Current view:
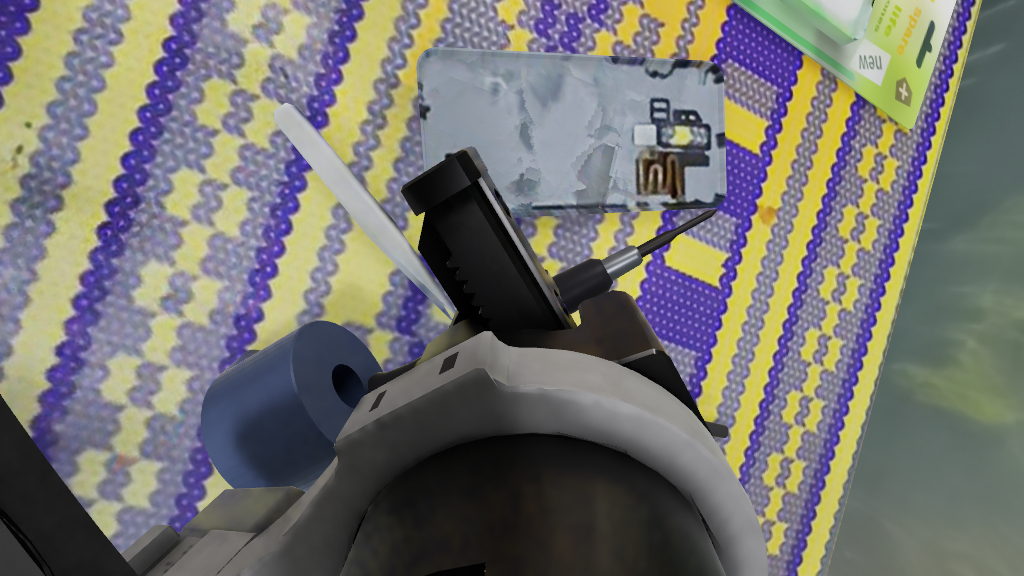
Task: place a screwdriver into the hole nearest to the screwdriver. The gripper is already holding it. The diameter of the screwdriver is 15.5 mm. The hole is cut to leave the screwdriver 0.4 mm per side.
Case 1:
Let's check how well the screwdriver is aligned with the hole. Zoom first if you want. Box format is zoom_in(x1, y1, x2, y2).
zoom_in(270, 320, 420, 470)
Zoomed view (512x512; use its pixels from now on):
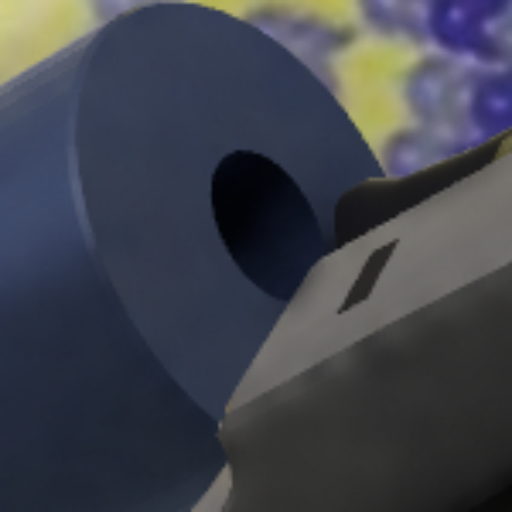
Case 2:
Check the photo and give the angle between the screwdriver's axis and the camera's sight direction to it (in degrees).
61.9 deg
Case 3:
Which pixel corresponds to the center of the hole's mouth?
[269, 225]
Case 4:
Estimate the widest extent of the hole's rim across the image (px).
165 px
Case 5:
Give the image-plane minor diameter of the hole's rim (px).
94 px
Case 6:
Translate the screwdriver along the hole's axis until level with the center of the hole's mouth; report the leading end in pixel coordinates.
[354, 270]
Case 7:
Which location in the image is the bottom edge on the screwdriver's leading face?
[412, 324]
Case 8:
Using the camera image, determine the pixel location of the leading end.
[377, 258]
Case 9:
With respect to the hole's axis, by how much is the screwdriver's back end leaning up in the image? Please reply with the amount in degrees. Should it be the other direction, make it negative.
0.7
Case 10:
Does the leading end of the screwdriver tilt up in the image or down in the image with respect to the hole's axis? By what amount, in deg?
down, 0.7 deg
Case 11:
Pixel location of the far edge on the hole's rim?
[310, 205]
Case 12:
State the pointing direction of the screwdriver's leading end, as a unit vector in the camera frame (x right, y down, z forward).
[-0.86, 0.49, 0.17]
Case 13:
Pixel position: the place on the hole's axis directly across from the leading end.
[293, 212]
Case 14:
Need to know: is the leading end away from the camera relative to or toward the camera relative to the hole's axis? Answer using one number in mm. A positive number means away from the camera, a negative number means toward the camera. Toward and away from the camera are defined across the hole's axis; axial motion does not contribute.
9.9
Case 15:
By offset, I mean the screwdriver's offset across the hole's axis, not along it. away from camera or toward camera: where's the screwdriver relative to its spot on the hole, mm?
away from camera, 9.9 mm
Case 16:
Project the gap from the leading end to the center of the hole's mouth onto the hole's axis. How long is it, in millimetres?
3.0 mm
